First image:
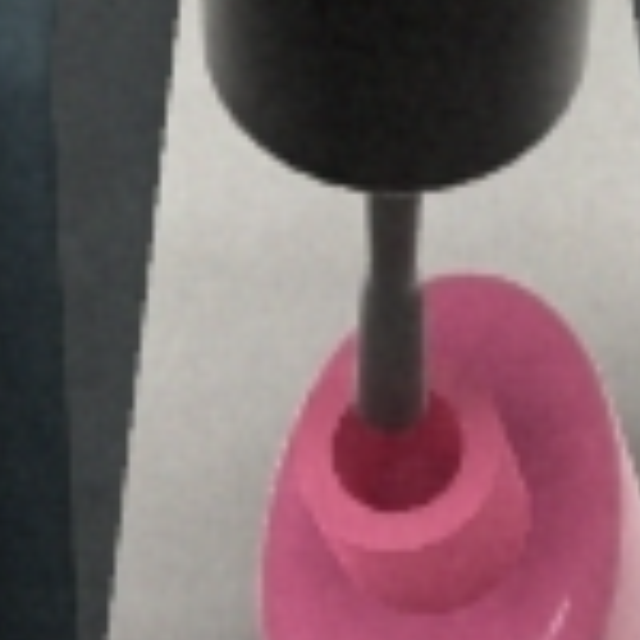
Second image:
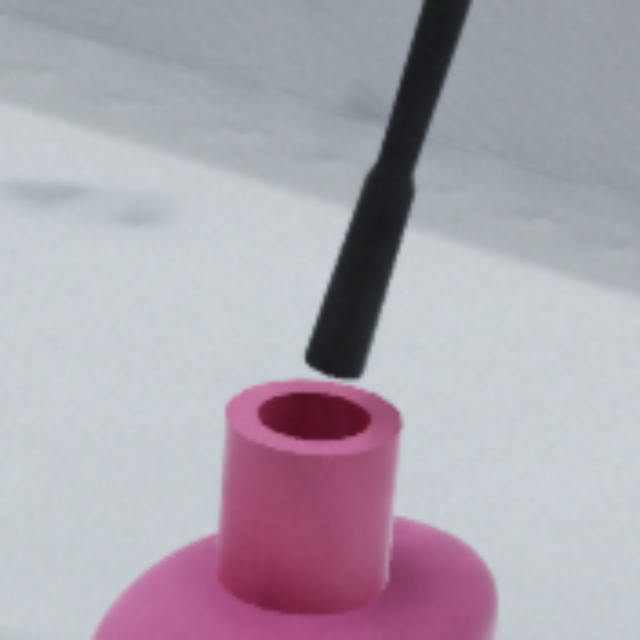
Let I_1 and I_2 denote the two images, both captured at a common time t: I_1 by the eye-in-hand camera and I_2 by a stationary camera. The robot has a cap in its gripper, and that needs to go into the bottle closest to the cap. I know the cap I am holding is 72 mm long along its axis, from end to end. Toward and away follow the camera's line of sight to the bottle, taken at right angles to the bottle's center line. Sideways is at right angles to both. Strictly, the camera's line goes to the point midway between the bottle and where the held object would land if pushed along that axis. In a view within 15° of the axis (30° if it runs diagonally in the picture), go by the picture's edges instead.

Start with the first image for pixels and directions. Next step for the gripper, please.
Swing the cap's top 11.8° left, pivoting on its bottom. Shift the cap 1 mm toward the camera. Then guide it straight in.
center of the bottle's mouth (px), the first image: (397, 447)
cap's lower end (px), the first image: (391, 399)
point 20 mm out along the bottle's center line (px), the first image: (325, 297)
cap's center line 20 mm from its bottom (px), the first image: (393, 196)
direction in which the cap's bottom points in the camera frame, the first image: [0.01, 0.63, 0.77]
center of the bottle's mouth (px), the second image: (314, 416)
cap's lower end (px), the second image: (333, 365)
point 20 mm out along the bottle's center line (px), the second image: (339, 95)
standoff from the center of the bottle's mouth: 3 mm
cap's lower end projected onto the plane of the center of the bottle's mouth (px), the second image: (330, 409)
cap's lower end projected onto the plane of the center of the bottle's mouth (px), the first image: (400, 419)

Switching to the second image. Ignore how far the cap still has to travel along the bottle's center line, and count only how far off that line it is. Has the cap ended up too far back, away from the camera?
Yes
